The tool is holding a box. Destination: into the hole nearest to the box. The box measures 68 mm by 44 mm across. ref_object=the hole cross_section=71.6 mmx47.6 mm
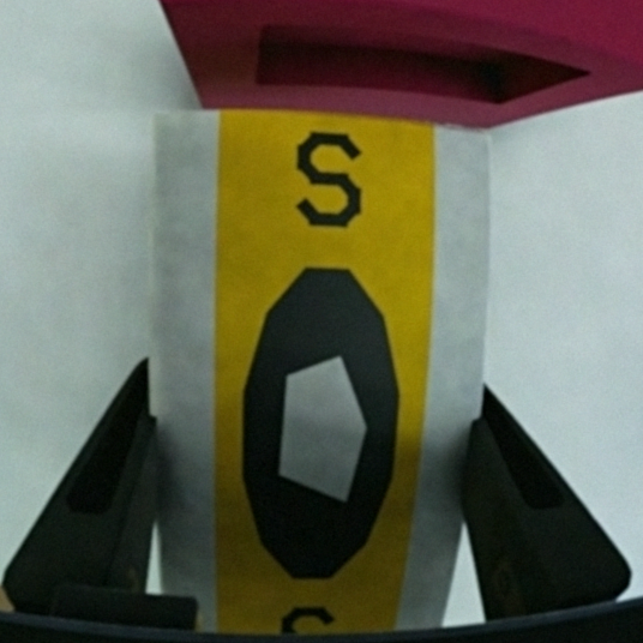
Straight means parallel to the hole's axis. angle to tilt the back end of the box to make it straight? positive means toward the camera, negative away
-8°

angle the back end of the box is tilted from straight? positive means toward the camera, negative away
+8°

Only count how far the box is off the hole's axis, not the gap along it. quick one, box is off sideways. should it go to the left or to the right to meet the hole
to the right

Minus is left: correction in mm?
22.3 mm

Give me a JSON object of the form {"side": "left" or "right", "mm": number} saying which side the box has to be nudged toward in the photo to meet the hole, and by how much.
{"side": "right", "mm": 22.3}
